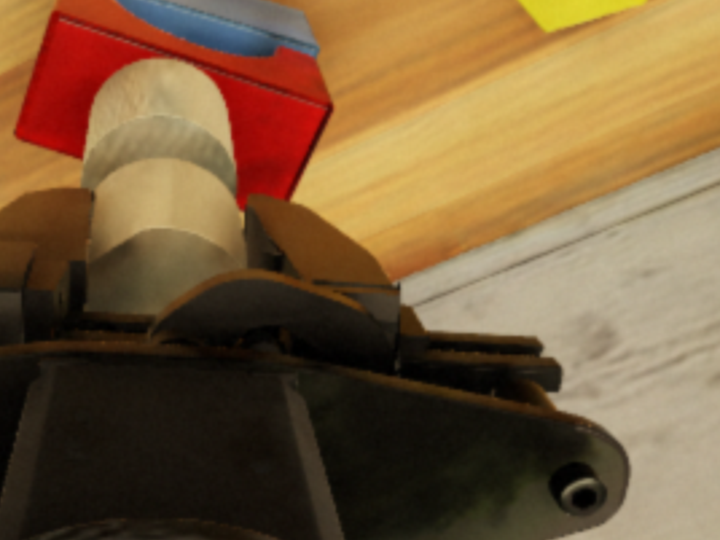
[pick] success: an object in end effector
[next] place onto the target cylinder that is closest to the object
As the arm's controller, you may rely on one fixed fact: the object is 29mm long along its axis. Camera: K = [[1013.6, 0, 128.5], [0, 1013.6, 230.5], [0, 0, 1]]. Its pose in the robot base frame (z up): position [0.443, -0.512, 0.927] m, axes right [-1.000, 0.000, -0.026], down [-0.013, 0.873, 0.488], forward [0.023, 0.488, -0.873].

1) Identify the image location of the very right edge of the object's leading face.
(242, 232)

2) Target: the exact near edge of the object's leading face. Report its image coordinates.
(161, 156)

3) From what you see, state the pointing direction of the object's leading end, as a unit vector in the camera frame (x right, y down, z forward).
[0.03, -0.41, 0.91]

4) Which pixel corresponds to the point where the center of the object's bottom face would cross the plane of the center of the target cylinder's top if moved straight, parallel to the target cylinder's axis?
(161, 212)

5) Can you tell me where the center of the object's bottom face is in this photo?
(161, 232)

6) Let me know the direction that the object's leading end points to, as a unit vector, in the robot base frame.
[-0.01, 0.08, -1.00]

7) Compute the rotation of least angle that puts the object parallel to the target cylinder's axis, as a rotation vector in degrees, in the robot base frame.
[-5, 0, 0]

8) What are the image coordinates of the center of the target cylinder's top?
(158, 188)

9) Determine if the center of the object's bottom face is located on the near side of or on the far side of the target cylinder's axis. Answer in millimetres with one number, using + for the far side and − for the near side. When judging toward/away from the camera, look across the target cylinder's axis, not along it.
5

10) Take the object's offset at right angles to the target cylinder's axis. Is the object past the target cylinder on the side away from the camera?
Yes

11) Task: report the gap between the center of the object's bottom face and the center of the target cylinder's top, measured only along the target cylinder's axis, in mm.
7 mm

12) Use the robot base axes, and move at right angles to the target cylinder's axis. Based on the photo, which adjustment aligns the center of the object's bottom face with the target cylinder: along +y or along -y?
-y

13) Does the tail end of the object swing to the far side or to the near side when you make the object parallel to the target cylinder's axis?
far side

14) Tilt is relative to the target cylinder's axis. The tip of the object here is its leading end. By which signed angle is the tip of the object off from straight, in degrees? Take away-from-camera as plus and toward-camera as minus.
+5°

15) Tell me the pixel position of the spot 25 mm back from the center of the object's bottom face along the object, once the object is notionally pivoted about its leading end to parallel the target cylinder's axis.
(161, 311)

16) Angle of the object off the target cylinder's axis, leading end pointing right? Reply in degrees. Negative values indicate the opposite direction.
0

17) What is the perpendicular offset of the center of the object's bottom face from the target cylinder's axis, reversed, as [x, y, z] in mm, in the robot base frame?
[0.6, -5.0, 0.0]

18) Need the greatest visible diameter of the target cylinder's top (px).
158 px

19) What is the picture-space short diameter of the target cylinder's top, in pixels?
140 px
